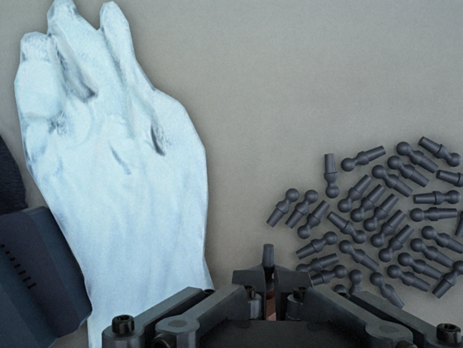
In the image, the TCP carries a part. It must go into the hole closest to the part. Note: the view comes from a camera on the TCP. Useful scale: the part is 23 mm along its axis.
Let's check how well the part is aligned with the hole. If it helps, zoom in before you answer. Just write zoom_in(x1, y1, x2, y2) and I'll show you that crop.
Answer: zoom_in(210, 230, 310, 330)
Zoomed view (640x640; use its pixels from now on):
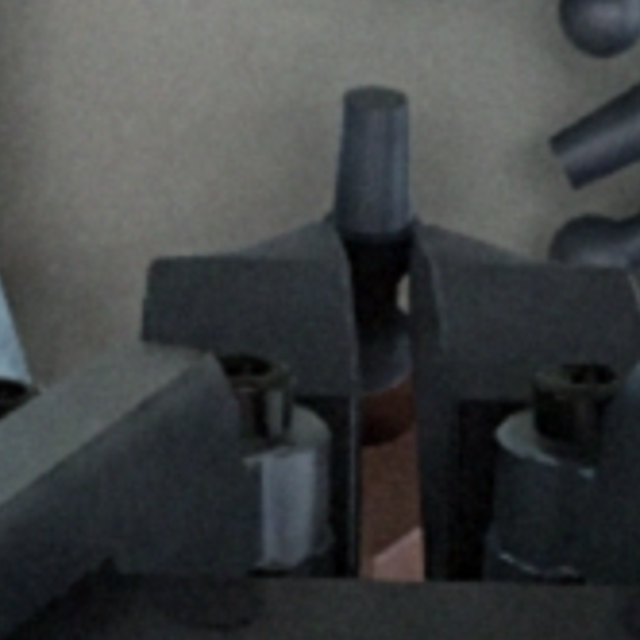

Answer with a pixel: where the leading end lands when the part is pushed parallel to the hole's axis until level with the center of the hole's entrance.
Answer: (367, 391)

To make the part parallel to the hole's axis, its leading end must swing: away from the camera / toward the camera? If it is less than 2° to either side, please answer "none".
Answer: away

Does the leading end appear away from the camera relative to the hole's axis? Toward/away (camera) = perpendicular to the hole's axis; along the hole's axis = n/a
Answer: yes

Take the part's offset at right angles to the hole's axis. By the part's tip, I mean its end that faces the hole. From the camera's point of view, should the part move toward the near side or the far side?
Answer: Toward the near side.

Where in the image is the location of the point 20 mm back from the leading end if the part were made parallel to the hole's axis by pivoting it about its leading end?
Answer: (377, 171)

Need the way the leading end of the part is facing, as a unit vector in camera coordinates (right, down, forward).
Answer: [-0.01, 0.97, 0.23]

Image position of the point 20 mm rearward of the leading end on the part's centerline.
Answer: (374, 137)

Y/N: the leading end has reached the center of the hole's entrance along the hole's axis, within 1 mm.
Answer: yes

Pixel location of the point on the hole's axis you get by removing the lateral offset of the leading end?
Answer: (361, 406)

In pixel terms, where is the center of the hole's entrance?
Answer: (361, 408)
